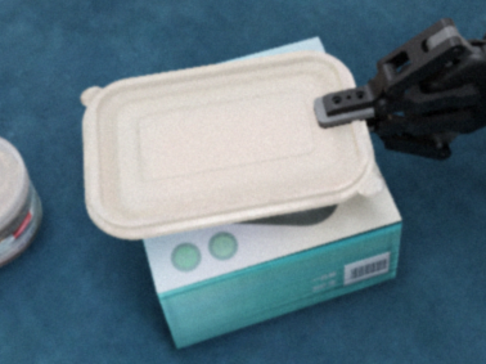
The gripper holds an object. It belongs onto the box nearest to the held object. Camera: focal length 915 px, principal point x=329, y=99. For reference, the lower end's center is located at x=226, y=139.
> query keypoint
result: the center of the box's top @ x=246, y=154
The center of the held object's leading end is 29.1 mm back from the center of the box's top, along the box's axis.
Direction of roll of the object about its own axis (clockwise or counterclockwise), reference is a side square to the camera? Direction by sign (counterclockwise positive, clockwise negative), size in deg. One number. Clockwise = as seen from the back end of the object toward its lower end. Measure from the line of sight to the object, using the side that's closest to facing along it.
-1.3

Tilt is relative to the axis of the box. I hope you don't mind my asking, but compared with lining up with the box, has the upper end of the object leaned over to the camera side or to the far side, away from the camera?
Far side

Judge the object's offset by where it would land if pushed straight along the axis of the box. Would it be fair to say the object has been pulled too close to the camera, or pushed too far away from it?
pulled

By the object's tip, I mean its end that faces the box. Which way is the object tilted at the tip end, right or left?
Right

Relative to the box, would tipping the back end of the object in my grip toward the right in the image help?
Yes

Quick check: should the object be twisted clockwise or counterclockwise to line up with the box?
counterclockwise

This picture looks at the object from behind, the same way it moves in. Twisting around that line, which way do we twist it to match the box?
Counterclockwise.

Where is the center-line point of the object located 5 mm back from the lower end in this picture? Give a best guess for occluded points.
x=225, y=135

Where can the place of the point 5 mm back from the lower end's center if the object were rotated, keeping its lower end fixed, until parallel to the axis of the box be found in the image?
x=225, y=135

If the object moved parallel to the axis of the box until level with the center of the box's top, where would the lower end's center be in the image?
x=229, y=162
